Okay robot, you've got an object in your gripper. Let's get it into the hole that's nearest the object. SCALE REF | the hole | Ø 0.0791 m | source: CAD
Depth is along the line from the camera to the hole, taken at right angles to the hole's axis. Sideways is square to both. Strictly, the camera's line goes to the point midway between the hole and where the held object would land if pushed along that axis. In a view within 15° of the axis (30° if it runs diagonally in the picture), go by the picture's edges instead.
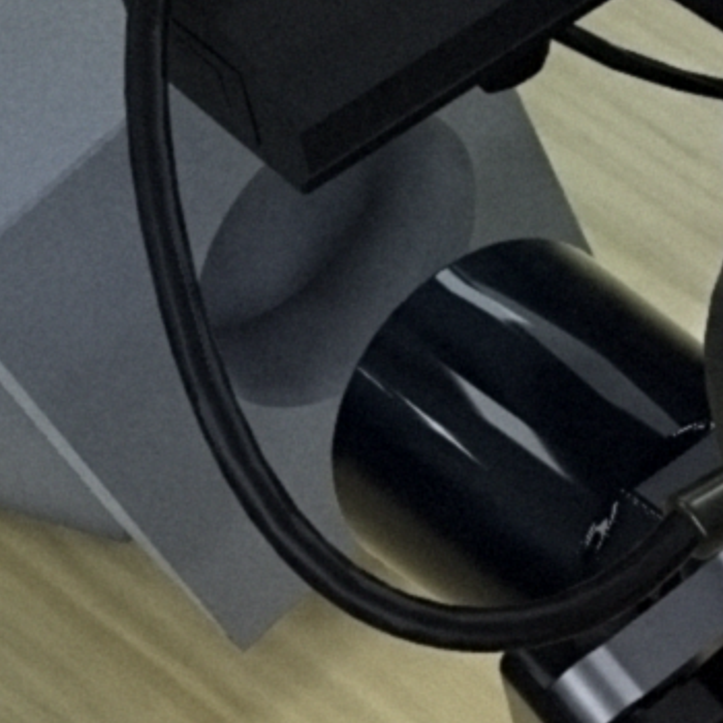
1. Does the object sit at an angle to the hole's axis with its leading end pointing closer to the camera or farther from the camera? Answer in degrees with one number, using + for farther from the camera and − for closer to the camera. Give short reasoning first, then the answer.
If it were straight, the object would be seen about 54° from end-on
It's seen about 47° from end-on
Its back end leans 54 - 47 = 7° closer to the camera, so its leading end points farther from the camera
Final answer: 7

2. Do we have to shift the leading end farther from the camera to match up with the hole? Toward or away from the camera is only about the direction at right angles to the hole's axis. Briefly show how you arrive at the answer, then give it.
Leading end at (483, 406), hole at (340, 259)
Gap along the axis ≈ 64.5 mm
Pushed straight in, it lands at (306, 260)
Its miss has a component of 26.1 px closer to the camera
Scale that way ≈ 2.91 px/mm
Offset = 26.1 / 2.91 = 9.0 mm
Final answer: Yes

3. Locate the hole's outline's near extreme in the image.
(247, 182)

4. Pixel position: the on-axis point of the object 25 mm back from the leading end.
(557, 460)

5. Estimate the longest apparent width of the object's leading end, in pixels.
369

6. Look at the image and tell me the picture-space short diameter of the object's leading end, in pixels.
252

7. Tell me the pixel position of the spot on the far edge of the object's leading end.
(576, 481)

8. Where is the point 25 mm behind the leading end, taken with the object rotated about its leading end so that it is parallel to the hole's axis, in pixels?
(560, 470)

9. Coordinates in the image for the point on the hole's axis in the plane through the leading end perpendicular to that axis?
(518, 403)

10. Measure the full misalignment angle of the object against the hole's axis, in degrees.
7
